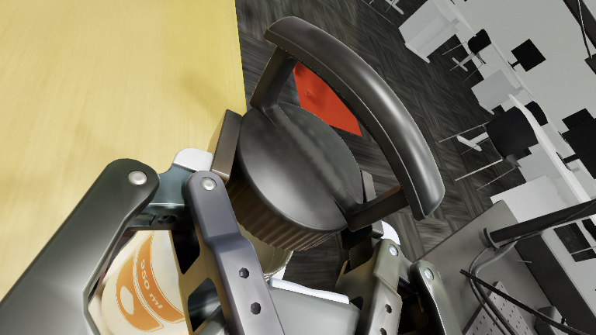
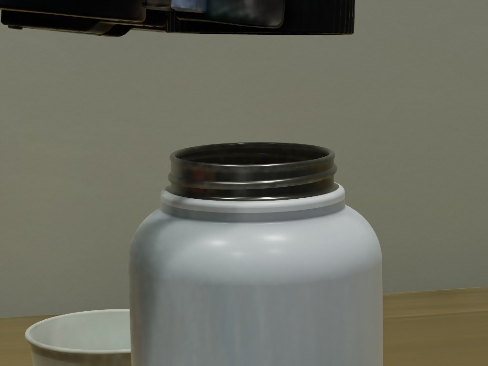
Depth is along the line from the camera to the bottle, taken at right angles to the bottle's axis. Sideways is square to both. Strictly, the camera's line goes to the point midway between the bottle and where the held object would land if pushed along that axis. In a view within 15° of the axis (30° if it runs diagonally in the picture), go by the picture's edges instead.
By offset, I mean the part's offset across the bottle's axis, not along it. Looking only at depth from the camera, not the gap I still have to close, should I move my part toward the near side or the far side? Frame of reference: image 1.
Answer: Toward the far side.
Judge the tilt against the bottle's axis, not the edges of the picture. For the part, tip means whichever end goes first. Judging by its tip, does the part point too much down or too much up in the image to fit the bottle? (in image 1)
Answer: down
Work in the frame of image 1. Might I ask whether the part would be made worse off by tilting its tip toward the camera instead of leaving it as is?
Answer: No
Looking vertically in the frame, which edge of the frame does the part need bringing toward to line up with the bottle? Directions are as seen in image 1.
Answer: The bottom edge
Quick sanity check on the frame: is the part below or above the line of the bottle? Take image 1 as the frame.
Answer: Above
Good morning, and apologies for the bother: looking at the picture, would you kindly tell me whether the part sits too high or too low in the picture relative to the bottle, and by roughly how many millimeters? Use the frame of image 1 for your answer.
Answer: Too high, by 10.7 mm
